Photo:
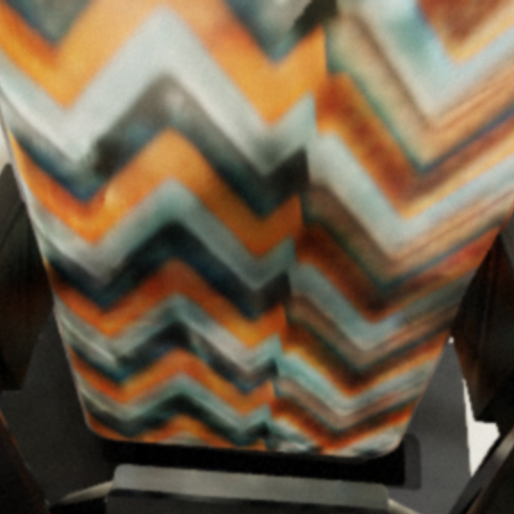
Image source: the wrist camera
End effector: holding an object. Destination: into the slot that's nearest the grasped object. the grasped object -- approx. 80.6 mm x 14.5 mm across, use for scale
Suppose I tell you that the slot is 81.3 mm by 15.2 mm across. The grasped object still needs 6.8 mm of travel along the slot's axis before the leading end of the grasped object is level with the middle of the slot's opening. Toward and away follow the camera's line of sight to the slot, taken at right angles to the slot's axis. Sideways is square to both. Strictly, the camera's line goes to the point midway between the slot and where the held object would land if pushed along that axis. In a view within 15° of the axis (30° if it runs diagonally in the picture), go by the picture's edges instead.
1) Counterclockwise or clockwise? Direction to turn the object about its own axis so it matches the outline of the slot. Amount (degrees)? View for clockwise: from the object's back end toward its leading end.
0°
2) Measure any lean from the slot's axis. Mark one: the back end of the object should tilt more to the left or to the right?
right
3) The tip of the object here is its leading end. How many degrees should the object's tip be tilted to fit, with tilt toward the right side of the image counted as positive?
-10°
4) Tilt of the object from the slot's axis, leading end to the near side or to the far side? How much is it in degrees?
near side, 16°
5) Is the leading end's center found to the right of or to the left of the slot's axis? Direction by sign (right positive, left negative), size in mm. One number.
-8
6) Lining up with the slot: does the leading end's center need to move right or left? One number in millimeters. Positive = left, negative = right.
-8
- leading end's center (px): [241, 430]
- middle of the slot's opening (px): [266, 447]
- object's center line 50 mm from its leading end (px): [255, 276]
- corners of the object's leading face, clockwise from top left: [110, 400], [375, 419], [381, 461], [99, 442]
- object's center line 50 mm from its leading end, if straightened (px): [271, 344]
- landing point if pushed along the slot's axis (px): [239, 437]
